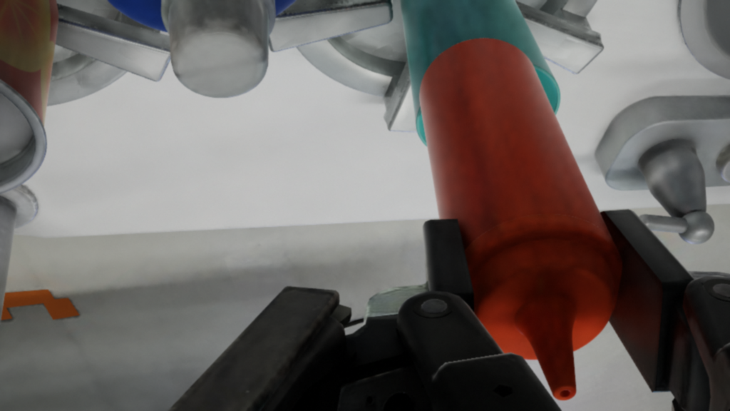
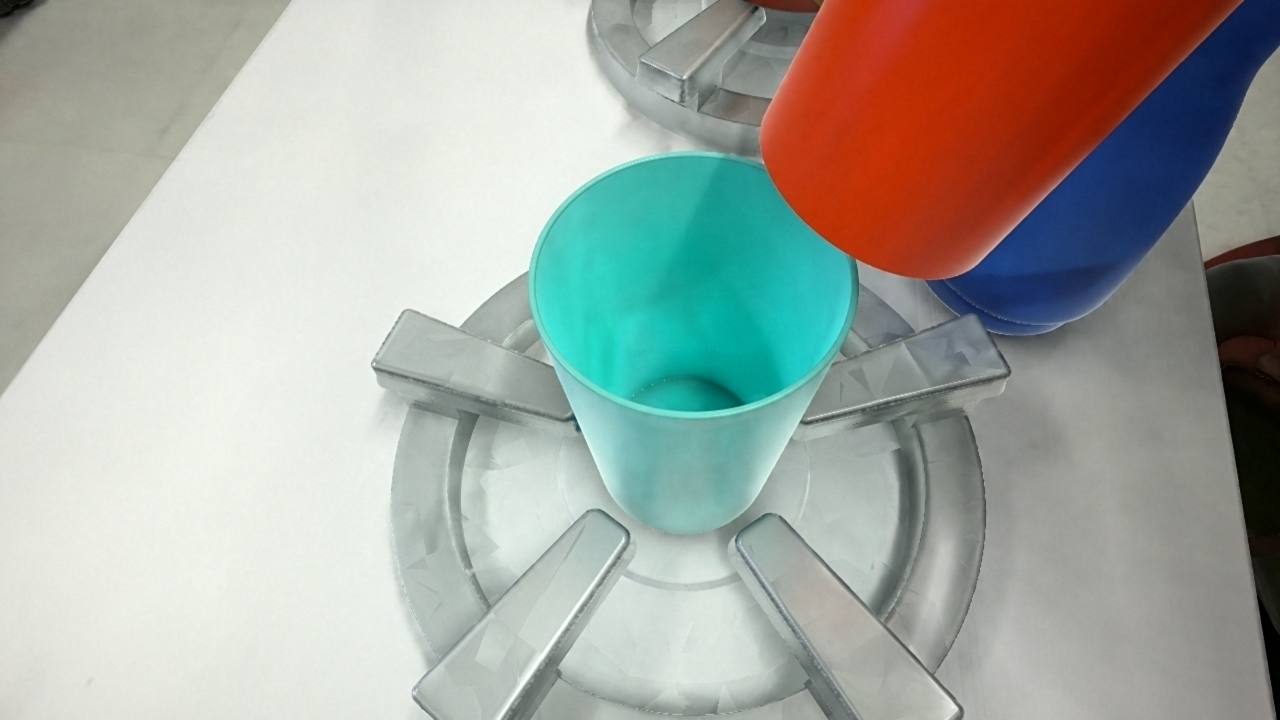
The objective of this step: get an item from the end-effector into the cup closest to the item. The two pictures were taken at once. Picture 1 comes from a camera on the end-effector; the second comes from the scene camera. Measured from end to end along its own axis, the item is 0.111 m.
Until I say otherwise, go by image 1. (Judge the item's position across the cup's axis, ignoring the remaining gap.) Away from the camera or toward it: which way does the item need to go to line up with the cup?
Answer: away

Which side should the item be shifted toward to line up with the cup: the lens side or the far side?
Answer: the far side

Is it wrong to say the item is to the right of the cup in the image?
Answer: Yes

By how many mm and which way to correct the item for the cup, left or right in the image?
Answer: 0.9 mm right

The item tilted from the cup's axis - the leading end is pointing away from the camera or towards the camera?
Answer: away

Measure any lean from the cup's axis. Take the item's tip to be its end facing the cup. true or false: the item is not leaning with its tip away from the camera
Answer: false
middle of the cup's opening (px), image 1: [488, 114]
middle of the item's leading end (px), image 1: [478, 92]
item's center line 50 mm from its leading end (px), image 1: [509, 192]
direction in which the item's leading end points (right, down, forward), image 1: [-0.03, -0.59, 0.80]
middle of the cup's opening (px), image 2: [691, 269]
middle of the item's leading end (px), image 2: [876, 178]
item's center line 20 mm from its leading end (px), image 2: [972, 50]
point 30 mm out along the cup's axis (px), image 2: [698, 105]
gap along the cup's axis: 11.8 mm
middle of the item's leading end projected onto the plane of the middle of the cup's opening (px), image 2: [857, 234]
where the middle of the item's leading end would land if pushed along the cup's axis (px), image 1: [469, 64]

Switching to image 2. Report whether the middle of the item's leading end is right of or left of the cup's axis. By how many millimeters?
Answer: right, 22.5 mm

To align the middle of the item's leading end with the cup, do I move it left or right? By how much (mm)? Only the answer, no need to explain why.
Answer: left, 22.5 mm

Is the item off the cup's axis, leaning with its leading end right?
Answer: no
